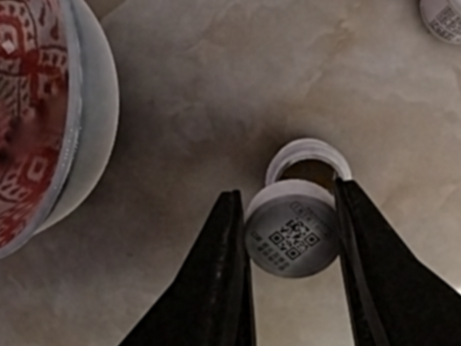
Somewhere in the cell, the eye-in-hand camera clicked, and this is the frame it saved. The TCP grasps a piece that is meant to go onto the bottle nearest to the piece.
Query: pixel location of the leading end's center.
(293, 222)

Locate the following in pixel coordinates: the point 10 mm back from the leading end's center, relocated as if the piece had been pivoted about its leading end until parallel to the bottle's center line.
(292, 231)

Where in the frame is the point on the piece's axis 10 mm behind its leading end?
(294, 236)

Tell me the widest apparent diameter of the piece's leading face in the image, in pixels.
95 px

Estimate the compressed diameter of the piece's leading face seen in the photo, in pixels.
82 px

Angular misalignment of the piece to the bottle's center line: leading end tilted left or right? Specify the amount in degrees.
left, 2°

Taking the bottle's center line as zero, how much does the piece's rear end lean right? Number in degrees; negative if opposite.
2

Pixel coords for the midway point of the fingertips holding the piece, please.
(290, 204)

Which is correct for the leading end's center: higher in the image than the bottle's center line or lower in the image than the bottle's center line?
lower

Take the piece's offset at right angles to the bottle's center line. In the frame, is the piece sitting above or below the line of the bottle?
Below

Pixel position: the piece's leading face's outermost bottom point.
(293, 261)

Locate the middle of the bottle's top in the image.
(310, 190)

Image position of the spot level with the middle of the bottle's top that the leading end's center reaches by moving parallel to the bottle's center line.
(293, 215)

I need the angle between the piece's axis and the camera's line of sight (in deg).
23°

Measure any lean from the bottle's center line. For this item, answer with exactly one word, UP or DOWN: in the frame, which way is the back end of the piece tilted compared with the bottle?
DOWN

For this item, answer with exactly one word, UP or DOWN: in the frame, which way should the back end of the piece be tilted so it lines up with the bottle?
UP

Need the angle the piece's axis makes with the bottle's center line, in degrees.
9°
